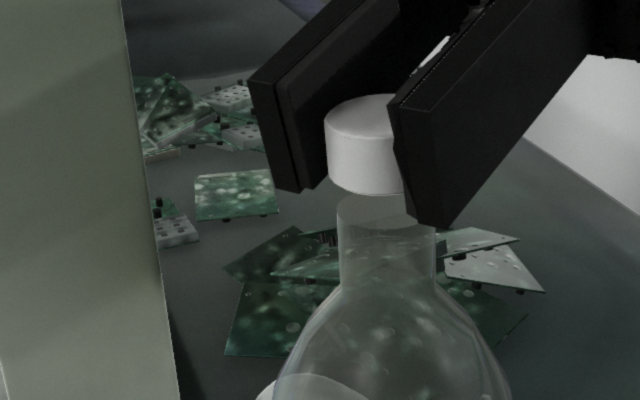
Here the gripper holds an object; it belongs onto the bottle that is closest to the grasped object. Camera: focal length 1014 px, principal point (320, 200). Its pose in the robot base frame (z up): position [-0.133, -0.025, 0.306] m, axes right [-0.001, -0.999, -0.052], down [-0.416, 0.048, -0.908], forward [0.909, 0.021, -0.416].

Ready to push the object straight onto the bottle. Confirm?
Yes. It's lined up and straight, so guide it straight on.
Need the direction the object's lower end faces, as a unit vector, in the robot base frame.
[0.03, -0.03, -1.00]
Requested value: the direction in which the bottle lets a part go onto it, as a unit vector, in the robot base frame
[0.00, 0.00, -1.00]
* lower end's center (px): (385, 172)
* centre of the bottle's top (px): (385, 207)
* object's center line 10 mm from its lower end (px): (382, 130)
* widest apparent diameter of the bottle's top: 99 px
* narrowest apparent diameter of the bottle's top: 42 px
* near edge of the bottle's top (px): (386, 229)
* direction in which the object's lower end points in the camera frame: [0.08, 0.89, 0.44]
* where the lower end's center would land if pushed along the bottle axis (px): (386, 207)
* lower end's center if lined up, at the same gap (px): (384, 172)
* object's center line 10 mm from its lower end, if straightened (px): (384, 129)
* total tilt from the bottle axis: 2°
